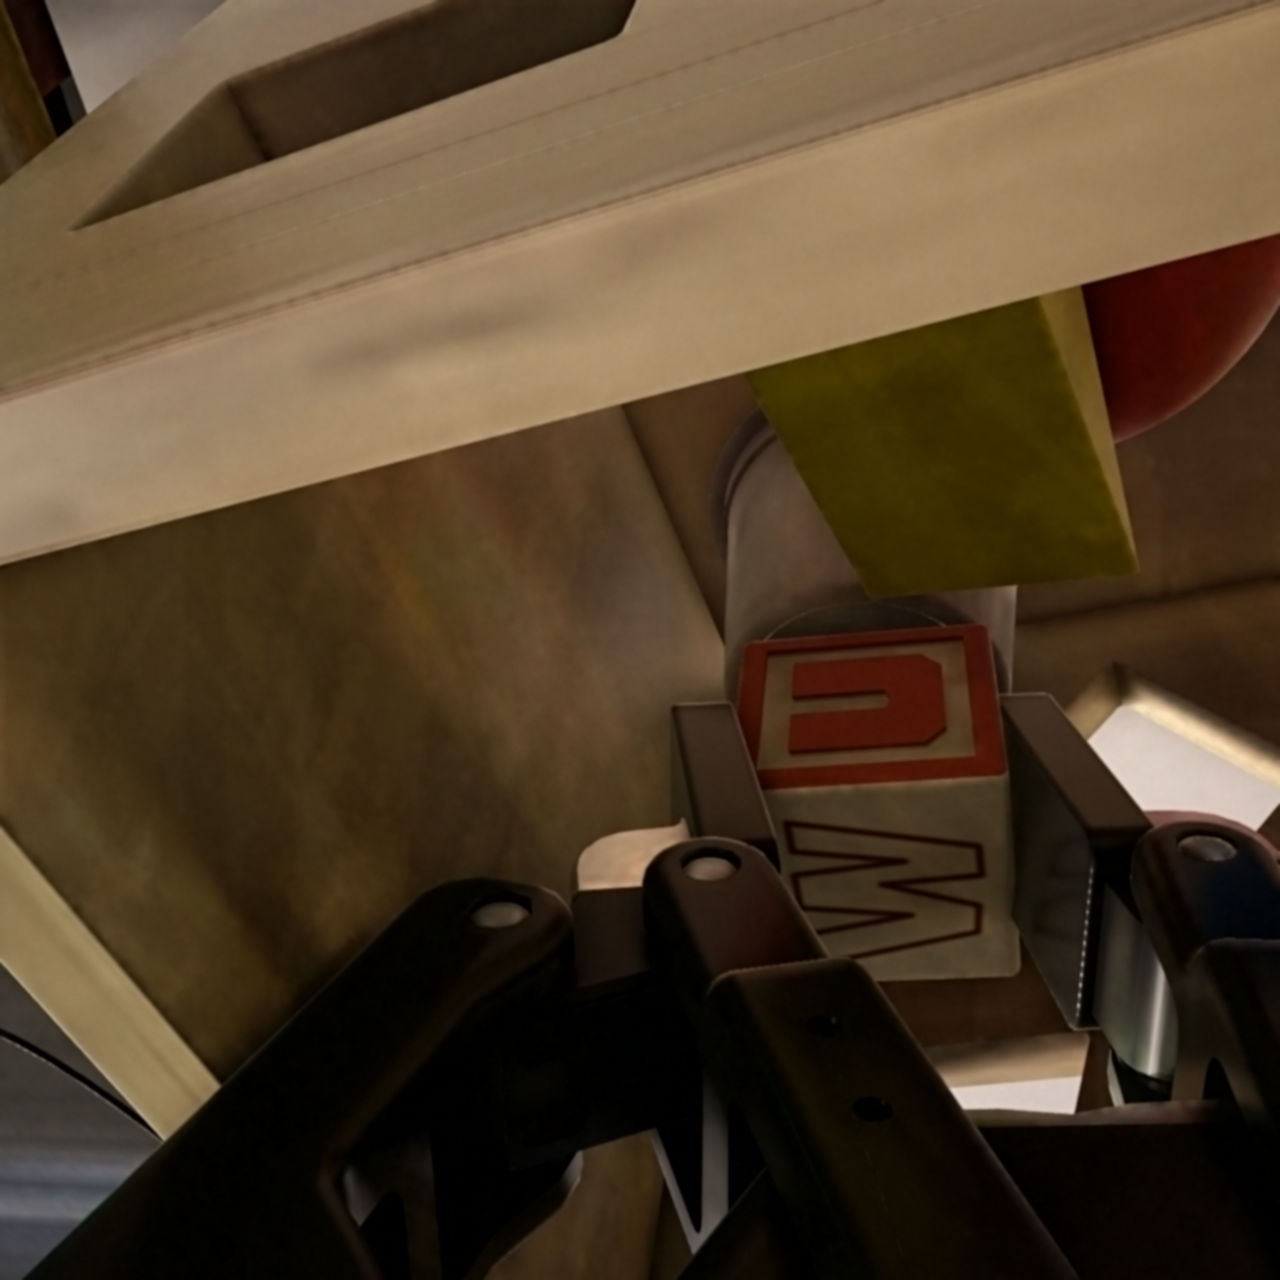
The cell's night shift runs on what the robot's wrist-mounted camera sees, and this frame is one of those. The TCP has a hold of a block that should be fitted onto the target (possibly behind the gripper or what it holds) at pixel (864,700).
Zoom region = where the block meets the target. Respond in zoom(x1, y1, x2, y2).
zoom(630, 480, 1120, 970)
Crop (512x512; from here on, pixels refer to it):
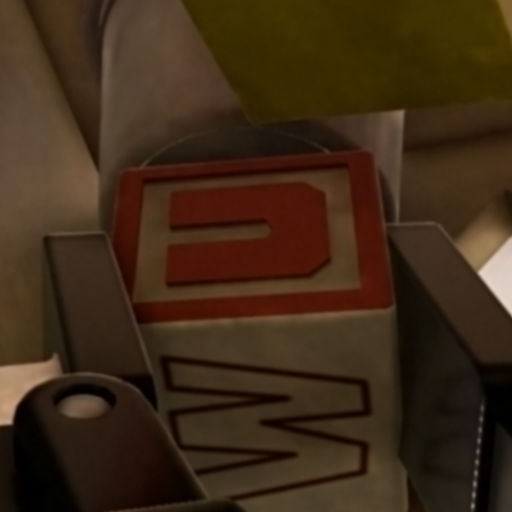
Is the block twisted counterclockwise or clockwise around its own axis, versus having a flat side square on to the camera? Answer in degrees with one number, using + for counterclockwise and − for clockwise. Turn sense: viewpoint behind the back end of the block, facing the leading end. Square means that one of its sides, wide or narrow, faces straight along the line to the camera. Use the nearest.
4
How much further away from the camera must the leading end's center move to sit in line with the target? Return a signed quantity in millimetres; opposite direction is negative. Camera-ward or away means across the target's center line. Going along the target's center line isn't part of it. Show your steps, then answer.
Leading end at (256, 259), target at (244, 230)
Gap along the axis ≈ 5.7 mm
Pushed straight on, it lands at (257, 229)
Its miss has a component of 1.9 px toward the camera
Scale that way ≈ 6.07 px/mm
Offset = 1.9 / 6.07 = 0.3 mm
Answer: 0.3
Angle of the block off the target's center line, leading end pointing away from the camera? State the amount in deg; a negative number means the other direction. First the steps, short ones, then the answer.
Leading end at (256, 259)
20 mm back along its center line: (258, 364)
If it were straight, that would be at (251, 377)
The difference has a component of 12.5 px toward the camera
At about 6.29 px/mm, that's 12.5 / 6.29 = 2.0 mm
Its back end leans asin(2.0 / 20) = 6° that way, so its leading end points away from the camera
Answer: 6
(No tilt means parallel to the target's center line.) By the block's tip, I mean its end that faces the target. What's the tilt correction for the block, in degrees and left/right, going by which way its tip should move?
2° right
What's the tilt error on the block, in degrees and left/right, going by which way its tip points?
2° left
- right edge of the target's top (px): (398, 237)
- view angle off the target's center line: 41°
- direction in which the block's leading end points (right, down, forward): [0.12, -0.54, 0.83]
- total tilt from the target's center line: 6°
